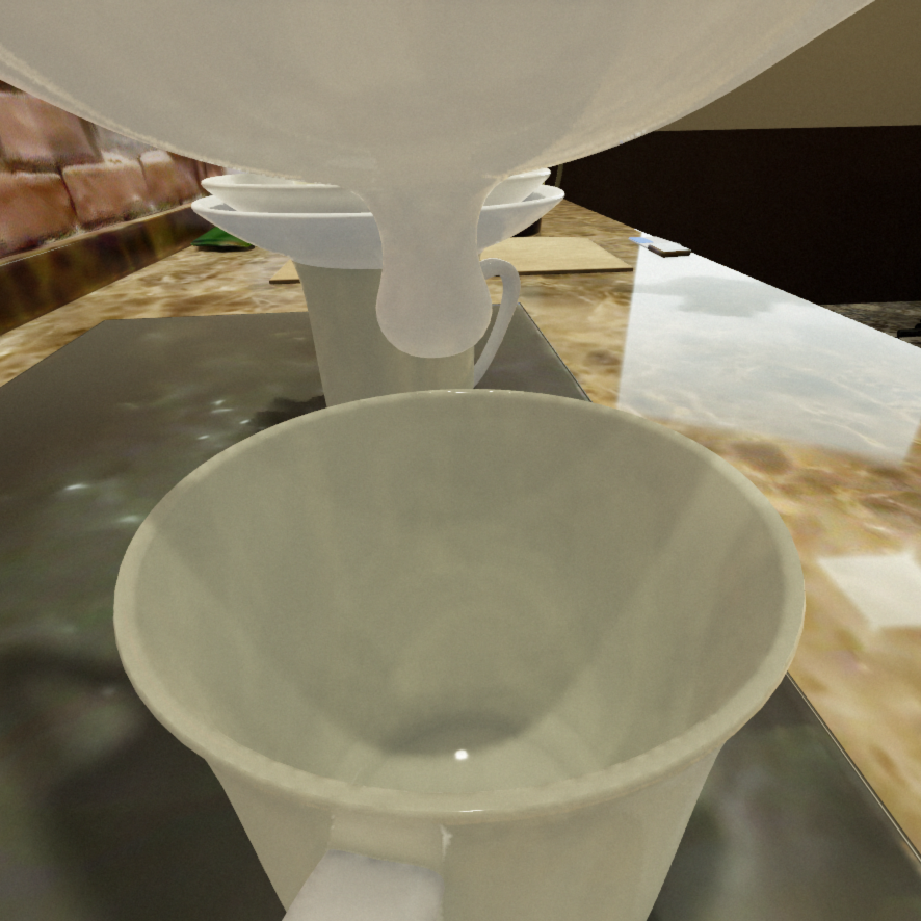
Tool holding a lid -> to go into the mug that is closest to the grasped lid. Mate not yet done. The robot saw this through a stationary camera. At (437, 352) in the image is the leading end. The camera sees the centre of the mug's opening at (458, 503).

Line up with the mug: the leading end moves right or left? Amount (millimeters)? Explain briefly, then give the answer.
Leading end at (437, 352), mug at (458, 503)
Gap along the axis ≈ 19.8 mm
Pushed straight in, it lands at (443, 479)
Its miss has a component of 14.0 px left
Scale that way ≈ 6.8 px/mm
Offset = 14.0 / 6.8 = 2.1 mm
Final answer: right, 2.1 mm
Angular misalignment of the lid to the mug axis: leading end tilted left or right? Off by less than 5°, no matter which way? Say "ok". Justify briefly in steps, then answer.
Leading end at (437, 352)
30 mm back along its center line: (417, 70)
If it were straight, that would be at (423, 70)
The difference has a component of 6.0 px left
At about 9.59 px/mm, that's 6.0 / 9.59 = 0.6 mm
Its back end leans asin(0.6 / 30) = 1° that way, so its leading end points right
Final answer: ok
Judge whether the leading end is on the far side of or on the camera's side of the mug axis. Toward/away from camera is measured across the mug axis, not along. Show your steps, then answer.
Leading end at (437, 352), mug at (458, 503)
Gap along the axis ≈ 19.8 mm
Pushed straight in, it lands at (443, 479)
Its miss has a component of 25.0 px away from the camera
Scale that way ≈ 3.59 px/mm
Offset = 25.0 / 3.59 = 7.0 mm
Final answer: far side
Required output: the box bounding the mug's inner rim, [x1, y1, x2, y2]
[133, 392, 785, 789]
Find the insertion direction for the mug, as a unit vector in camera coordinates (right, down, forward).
[0.02, 0.84, 0.54]
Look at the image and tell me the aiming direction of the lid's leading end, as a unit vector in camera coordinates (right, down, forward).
[0.04, 0.84, 0.55]
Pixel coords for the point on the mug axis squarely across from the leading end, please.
(454, 369)
